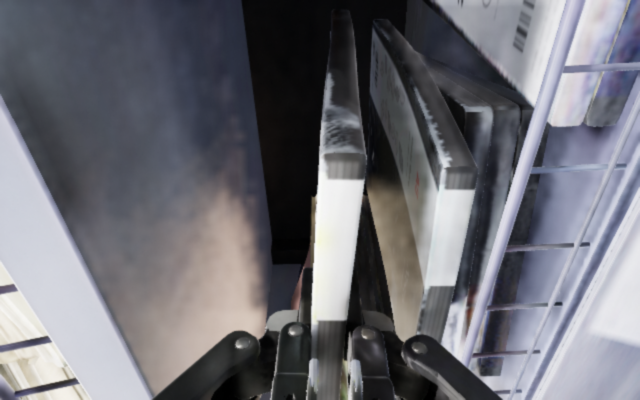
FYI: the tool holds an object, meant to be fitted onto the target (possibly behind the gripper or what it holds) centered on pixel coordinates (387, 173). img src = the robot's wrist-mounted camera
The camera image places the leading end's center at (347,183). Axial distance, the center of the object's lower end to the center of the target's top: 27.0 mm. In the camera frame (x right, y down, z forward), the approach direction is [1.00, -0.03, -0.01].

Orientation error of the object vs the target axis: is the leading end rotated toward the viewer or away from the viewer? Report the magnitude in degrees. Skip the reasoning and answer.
Toward, 1°
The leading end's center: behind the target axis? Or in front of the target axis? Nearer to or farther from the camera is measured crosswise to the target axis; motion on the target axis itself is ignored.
In front
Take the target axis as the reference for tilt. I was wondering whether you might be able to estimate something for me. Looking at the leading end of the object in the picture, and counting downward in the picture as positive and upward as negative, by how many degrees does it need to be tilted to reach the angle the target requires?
-5°
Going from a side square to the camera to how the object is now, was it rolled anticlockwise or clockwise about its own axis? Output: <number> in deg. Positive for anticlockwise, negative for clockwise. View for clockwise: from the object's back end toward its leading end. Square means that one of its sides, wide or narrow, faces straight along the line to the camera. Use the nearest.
-32
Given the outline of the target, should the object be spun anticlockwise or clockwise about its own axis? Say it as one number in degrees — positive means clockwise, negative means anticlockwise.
0
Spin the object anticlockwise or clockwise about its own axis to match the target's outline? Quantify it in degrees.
0°
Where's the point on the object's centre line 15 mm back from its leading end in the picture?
(320,182)
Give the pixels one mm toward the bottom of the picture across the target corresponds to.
1.6
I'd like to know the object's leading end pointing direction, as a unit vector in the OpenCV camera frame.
[1.00, 0.05, -0.02]
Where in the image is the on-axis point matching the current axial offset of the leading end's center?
(344,175)
